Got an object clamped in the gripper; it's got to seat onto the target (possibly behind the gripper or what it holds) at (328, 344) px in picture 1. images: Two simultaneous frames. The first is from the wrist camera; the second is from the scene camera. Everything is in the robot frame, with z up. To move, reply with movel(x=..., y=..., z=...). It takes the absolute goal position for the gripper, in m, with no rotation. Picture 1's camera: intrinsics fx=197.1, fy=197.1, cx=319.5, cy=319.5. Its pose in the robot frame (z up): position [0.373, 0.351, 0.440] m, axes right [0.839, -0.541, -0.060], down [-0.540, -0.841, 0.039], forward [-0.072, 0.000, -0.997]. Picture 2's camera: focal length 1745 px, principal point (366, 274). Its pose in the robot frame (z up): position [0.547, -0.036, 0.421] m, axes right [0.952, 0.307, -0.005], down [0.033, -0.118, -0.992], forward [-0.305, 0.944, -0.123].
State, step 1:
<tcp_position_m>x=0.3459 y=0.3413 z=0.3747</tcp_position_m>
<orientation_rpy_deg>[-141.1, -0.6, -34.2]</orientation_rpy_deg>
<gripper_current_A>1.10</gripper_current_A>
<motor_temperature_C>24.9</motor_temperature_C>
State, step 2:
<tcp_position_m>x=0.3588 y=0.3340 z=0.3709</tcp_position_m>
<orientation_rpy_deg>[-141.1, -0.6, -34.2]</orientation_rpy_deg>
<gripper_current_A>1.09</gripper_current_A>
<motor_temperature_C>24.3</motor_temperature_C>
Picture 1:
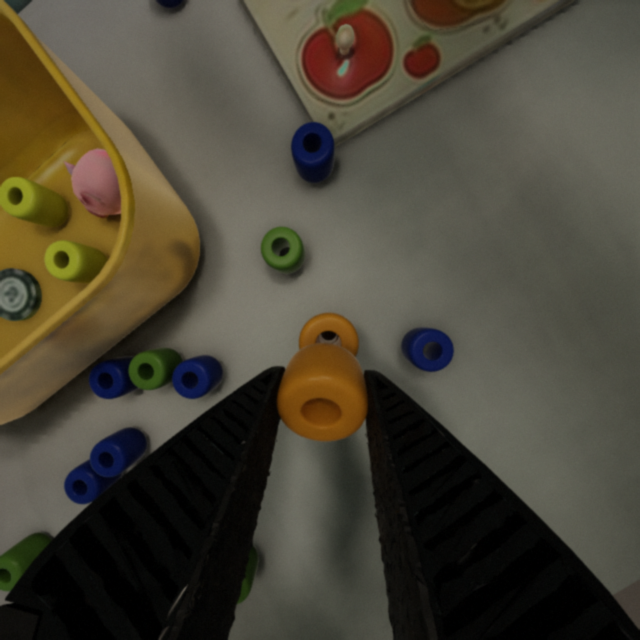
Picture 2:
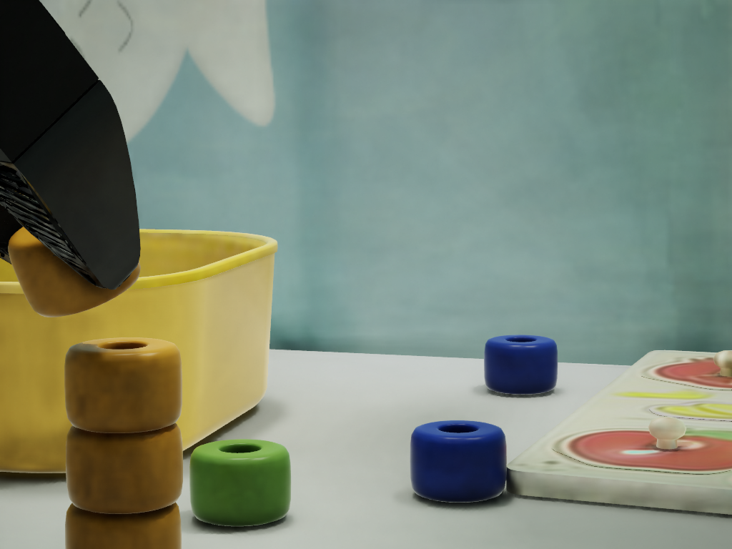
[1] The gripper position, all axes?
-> x=0.3588 y=0.3340 z=0.3709
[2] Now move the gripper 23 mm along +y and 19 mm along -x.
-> movel(x=0.3398, y=0.3570, z=0.3709)
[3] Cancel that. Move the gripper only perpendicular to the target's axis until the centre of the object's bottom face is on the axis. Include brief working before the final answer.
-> Now at x=0.3588 y=0.3340 z=0.3709
Move by x=0.0054 y=0.0062 z=0.0000
x: 0.3588 + 0.0054 = 0.3642
y: 0.3340 + 0.0062 = 0.3402
z: 0.3709 + 0.0000 = 0.3709
So: movel(x=0.3642, y=0.3402, z=0.3709)
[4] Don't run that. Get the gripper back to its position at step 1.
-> movel(x=0.3459, y=0.3413, z=0.3747)
